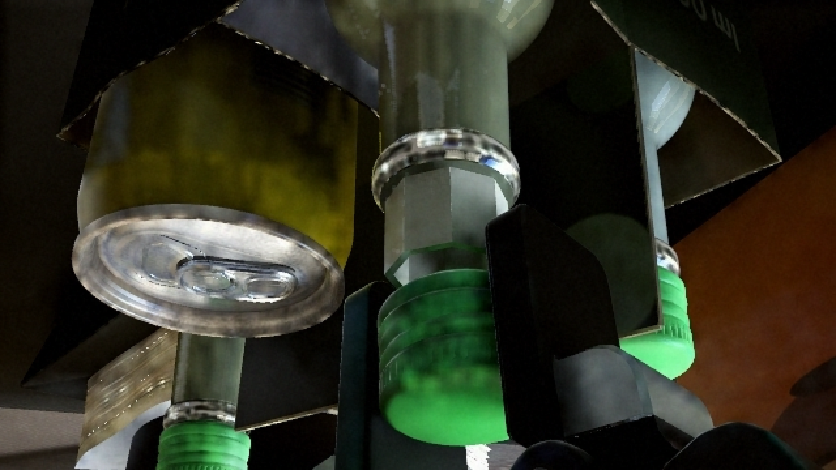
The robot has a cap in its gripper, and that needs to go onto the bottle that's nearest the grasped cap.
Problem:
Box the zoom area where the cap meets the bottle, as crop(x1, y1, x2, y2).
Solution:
crop(320, 120, 670, 470)
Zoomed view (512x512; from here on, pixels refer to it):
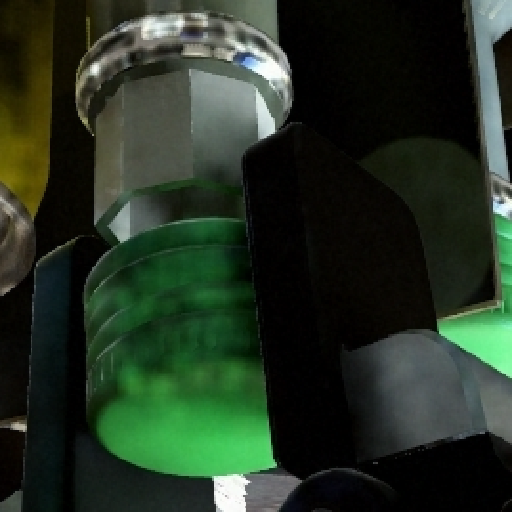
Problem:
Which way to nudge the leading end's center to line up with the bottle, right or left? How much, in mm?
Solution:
left, 1.6 mm
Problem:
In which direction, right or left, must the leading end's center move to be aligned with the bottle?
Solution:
left
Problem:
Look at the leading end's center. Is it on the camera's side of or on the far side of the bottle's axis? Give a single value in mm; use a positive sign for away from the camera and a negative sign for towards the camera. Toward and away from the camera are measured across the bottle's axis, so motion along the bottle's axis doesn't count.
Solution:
-1.5
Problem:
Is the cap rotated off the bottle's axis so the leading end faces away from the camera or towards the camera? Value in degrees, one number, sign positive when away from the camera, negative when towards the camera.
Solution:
6
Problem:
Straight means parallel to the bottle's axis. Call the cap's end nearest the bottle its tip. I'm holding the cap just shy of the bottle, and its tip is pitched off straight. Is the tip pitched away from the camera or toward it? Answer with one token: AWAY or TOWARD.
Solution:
AWAY
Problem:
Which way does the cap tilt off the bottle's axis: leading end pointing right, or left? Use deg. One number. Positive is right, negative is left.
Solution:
-1
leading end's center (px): (206, 279)
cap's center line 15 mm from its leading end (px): (214, 407)
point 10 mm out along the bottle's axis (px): (191, 310)
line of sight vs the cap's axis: 57°
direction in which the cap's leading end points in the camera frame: [-0.02, -0.79, 0.61]
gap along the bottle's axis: 7.2 mm
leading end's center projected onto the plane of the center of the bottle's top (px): (203, 220)
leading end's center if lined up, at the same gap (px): (191, 286)
